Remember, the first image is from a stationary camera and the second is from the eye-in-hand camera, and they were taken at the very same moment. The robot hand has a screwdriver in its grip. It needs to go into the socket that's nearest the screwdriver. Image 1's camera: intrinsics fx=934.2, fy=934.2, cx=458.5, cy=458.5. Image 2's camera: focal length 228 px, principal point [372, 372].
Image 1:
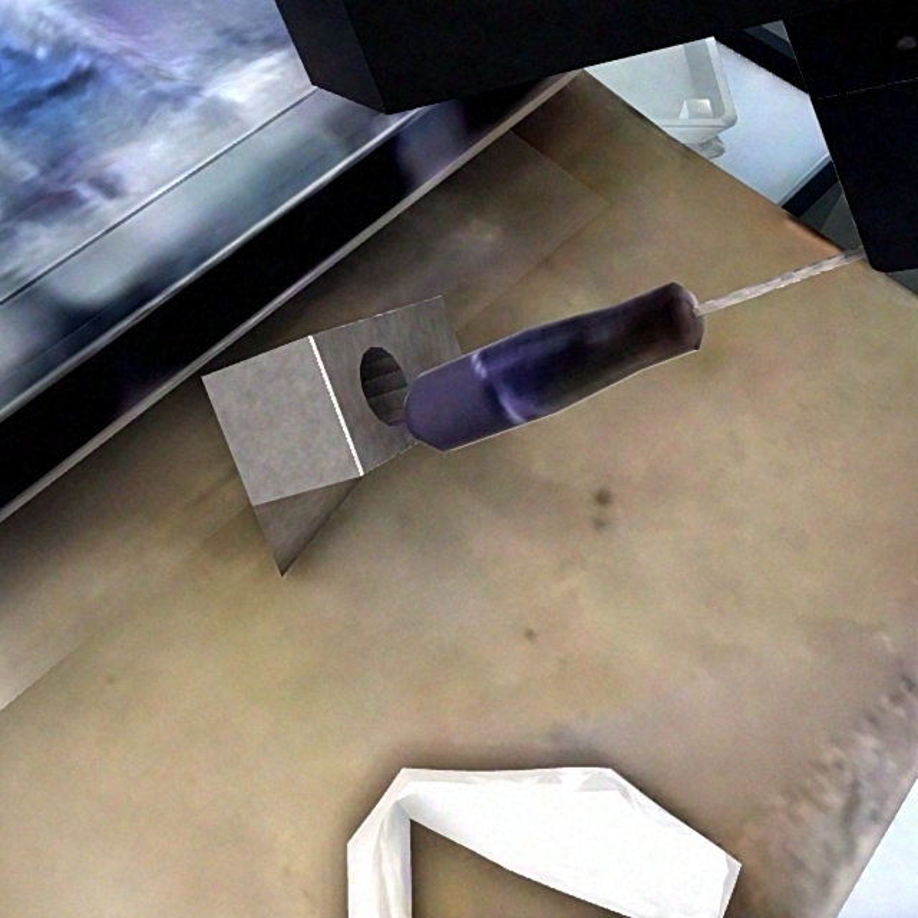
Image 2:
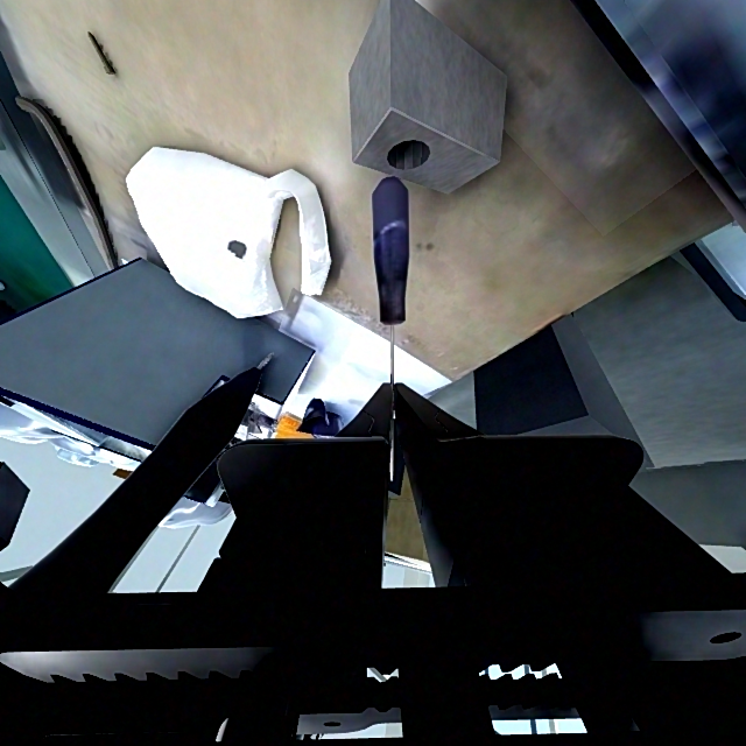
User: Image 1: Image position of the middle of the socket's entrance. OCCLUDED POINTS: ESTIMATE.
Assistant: [385, 386]
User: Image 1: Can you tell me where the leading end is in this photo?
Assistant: [418, 419]
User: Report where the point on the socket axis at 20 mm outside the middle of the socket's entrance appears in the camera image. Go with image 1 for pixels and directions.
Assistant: [470, 358]
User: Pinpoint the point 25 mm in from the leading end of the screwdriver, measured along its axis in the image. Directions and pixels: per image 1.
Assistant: [526, 378]
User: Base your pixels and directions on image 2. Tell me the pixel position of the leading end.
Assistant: [390, 184]
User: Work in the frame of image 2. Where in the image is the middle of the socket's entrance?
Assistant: [408, 156]
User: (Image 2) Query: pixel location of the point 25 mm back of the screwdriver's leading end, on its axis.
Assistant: [391, 248]
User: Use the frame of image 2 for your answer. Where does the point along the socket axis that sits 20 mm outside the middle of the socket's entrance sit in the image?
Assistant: [407, 214]
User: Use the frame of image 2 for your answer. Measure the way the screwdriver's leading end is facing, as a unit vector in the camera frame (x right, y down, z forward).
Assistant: [-0.03, -0.99, -0.16]
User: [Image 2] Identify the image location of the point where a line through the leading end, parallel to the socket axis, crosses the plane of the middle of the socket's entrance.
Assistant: [390, 165]
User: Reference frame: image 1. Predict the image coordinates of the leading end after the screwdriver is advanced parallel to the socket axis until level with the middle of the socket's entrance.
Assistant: [391, 427]
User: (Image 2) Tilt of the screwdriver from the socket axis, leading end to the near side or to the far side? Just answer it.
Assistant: far side
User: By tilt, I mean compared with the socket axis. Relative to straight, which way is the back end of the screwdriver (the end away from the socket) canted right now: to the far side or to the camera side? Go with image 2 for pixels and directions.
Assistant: Camera side
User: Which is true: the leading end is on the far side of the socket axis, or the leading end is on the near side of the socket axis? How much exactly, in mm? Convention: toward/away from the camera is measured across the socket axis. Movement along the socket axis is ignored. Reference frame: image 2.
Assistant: far side, 4.4 mm
